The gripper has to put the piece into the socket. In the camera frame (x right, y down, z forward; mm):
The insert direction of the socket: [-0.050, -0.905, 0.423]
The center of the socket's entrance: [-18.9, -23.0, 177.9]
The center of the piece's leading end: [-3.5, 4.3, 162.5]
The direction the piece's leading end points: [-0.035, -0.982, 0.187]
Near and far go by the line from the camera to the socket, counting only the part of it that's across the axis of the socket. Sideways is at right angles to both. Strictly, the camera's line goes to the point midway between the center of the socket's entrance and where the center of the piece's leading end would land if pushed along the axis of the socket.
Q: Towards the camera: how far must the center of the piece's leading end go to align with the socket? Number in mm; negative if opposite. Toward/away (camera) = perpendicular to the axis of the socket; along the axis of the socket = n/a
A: -3.0
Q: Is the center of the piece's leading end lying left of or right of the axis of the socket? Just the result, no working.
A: Right
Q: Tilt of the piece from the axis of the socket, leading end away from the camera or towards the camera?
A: Towards
